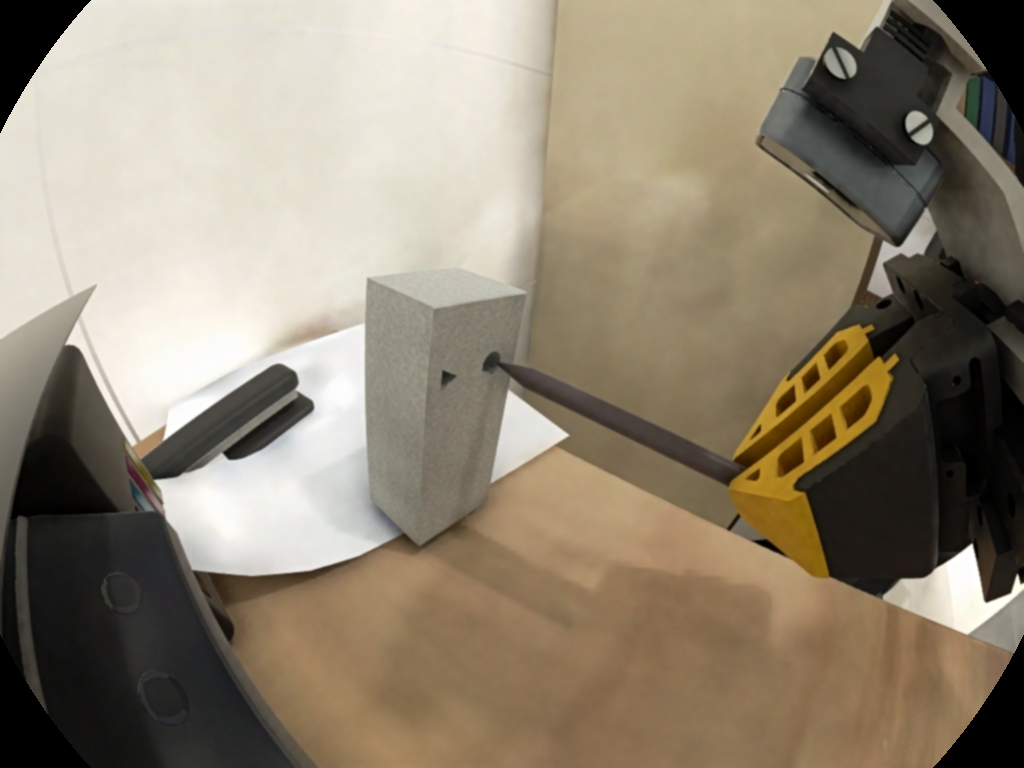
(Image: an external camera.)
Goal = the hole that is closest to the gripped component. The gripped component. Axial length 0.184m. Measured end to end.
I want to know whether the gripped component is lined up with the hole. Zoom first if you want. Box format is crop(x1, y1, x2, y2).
crop(470, 310, 570, 410)
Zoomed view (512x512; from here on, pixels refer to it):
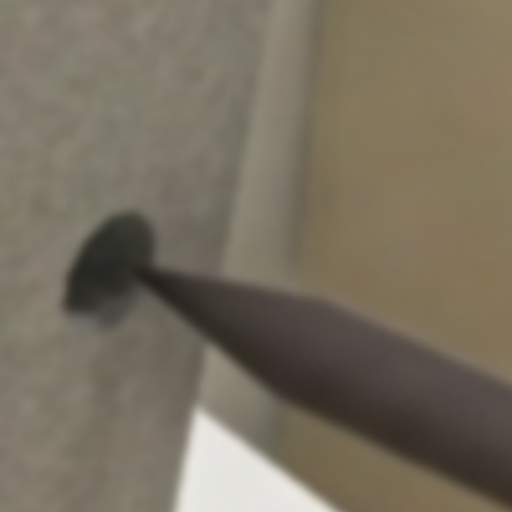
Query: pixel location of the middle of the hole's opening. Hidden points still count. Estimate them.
(110, 274)
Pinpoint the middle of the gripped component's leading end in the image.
(134, 269)
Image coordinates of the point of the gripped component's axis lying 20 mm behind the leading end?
(372, 381)
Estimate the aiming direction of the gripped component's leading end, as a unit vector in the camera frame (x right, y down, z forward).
[-0.84, -0.41, 0.37]
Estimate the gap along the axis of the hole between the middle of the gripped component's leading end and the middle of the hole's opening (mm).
0
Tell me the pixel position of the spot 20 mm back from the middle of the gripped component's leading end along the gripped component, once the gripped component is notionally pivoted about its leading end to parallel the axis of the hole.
(353, 383)
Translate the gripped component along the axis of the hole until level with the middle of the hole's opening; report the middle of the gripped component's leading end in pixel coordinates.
(132, 268)
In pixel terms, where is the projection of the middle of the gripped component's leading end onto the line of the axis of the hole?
(112, 275)
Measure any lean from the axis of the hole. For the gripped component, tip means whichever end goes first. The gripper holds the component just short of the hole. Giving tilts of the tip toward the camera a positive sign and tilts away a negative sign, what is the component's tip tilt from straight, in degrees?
+8°
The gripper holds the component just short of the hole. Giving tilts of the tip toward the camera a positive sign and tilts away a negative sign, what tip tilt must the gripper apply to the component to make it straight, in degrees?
-8°
